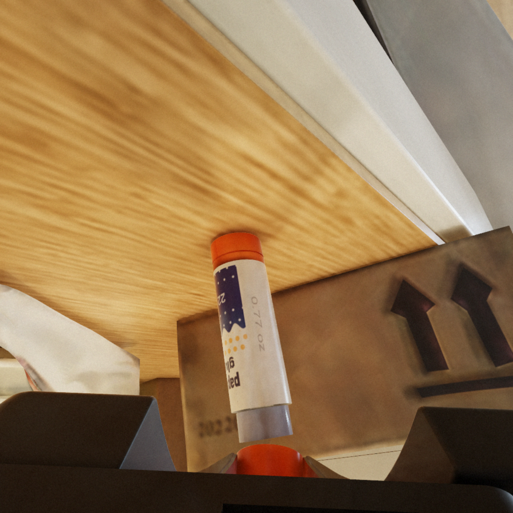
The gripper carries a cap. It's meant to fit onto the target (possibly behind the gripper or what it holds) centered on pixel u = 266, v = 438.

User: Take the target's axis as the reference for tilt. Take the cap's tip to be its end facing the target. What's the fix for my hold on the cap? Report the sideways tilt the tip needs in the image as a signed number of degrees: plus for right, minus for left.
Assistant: -11°
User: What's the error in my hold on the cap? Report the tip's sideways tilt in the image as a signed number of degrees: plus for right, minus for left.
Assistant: 11°
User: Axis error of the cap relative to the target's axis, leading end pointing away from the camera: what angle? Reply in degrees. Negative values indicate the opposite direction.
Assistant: 25
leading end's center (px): [269, 458]
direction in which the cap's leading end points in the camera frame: [0.06, -0.65, 0.76]
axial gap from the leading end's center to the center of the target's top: 7.3 mm
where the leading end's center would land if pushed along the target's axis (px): [266, 438]
